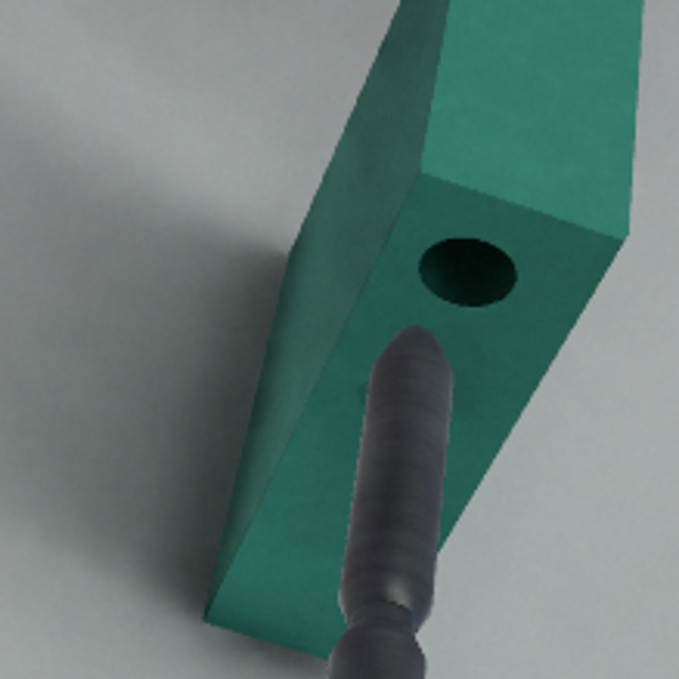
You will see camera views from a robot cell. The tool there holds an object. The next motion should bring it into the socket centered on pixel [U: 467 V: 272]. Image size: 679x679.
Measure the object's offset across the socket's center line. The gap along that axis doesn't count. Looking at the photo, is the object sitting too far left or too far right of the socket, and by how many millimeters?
Too far left, 3.1 mm
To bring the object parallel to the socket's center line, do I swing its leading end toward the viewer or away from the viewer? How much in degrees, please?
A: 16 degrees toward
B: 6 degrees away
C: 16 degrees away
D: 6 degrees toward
D
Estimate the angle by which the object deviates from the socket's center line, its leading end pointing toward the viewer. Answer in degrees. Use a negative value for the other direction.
-6
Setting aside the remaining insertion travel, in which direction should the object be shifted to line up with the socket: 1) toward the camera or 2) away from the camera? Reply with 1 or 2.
2
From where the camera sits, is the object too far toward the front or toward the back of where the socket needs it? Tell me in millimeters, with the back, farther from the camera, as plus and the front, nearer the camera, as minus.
-9.5 mm
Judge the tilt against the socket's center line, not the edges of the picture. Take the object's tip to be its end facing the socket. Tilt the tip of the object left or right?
Right
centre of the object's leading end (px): [416, 341]
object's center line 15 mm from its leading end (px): [398, 491]
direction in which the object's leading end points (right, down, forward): [0.08, -0.55, 0.83]
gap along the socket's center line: 16.7 mm
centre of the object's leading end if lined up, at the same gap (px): [444, 430]
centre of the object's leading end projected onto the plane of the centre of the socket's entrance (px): [442, 184]
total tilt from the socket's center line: 7 degrees
